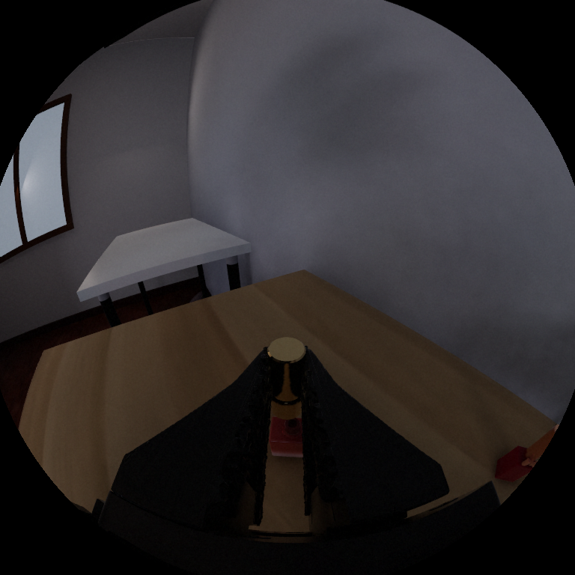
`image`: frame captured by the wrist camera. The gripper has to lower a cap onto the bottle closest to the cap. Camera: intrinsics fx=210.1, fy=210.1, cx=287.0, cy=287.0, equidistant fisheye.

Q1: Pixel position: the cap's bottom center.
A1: (286, 406)

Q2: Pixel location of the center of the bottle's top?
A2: (292, 423)

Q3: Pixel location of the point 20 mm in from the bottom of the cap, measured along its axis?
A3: (286, 384)

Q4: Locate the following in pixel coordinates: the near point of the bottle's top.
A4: (292, 430)

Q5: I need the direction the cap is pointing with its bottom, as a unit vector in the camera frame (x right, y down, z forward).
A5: [0.00, 0.89, 0.45]

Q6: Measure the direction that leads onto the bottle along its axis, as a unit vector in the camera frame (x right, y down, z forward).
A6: [0.00, 0.89, 0.46]

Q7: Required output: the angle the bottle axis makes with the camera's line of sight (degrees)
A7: 25

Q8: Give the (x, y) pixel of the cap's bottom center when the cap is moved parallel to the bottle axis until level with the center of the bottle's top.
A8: (287, 430)

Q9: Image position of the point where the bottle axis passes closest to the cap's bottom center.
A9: (293, 397)

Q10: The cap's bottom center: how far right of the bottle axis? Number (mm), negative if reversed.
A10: -3.4

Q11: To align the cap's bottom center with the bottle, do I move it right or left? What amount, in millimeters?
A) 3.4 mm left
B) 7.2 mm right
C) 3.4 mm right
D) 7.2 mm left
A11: C

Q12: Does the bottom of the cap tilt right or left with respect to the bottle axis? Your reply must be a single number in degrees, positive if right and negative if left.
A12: 0

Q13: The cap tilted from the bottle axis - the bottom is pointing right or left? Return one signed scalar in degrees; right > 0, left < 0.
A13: 0

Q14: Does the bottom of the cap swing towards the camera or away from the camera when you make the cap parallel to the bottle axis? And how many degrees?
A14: 1° away

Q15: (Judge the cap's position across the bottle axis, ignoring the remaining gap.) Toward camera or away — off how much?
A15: 5.5 mm toward the camera.
